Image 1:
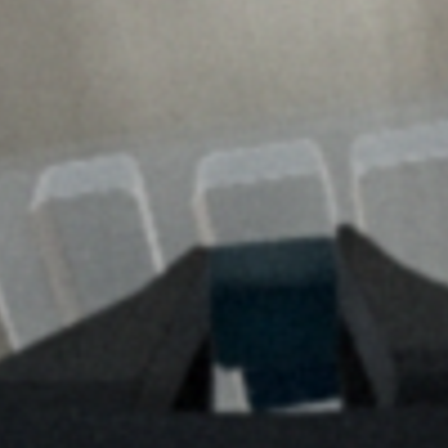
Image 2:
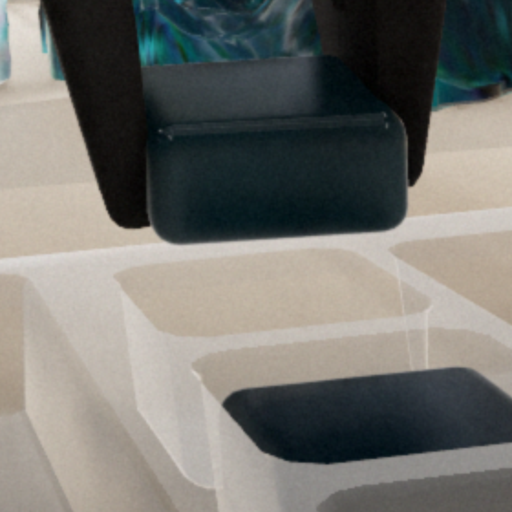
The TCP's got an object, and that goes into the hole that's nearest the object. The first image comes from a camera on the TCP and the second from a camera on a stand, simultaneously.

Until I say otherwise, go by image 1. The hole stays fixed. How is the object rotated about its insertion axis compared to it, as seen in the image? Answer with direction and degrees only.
clockwise 5.8 degrees

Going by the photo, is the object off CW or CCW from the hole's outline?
It's off 5.8° CW.

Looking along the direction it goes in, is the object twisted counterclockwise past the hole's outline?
No.

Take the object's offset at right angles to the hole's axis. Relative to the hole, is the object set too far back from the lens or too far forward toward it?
Too far back from the lens, 2.3 mm.

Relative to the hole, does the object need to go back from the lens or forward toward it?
Forward toward the lens, 2.3 mm.

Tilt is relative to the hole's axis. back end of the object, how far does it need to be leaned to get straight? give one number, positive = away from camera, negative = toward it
-8.7°

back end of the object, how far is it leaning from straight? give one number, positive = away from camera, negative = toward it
+8.7°

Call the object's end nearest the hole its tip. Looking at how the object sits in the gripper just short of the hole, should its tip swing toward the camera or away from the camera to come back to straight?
Its tip should swing 8.7° away from the camera.
